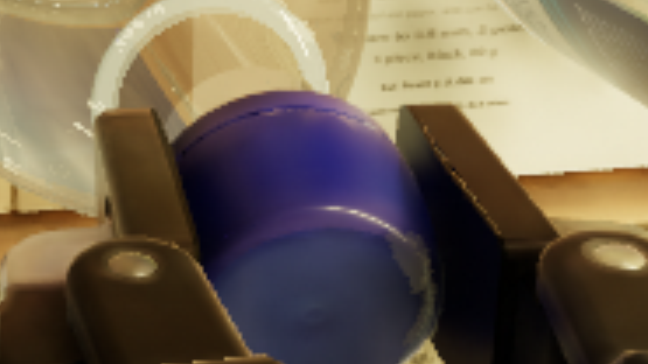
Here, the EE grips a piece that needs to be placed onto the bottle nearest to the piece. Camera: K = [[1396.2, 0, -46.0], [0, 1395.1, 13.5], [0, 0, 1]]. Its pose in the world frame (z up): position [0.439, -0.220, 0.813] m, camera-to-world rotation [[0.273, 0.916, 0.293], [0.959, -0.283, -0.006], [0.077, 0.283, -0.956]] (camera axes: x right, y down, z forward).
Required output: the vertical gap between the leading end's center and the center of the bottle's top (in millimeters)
10.9 mm
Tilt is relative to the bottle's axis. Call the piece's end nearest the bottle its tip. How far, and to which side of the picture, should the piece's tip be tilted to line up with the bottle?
4° to the left
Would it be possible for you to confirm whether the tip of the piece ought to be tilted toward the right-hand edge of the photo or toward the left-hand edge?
It ought to be tilted toward the left-hand edge.
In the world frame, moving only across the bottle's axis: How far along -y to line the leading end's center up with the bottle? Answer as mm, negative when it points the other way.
0.1
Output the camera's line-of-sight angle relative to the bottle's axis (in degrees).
27°
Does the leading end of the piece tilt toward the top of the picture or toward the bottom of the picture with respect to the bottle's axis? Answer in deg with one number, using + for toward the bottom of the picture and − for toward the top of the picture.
-15
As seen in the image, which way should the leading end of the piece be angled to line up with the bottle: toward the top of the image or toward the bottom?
bottom
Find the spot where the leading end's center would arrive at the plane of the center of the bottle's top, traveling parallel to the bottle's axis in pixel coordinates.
(247,152)
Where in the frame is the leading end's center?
(273,186)
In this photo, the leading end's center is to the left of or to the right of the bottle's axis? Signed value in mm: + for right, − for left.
0.1
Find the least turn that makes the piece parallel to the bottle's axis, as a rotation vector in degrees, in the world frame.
[-8, -14, 0]
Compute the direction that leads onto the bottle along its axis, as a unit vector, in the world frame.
[0.00, 0.00, -1.00]
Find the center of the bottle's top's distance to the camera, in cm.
18.1 cm
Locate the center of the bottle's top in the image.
(246,153)
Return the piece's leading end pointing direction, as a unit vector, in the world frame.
[-0.24, 0.14, -0.96]
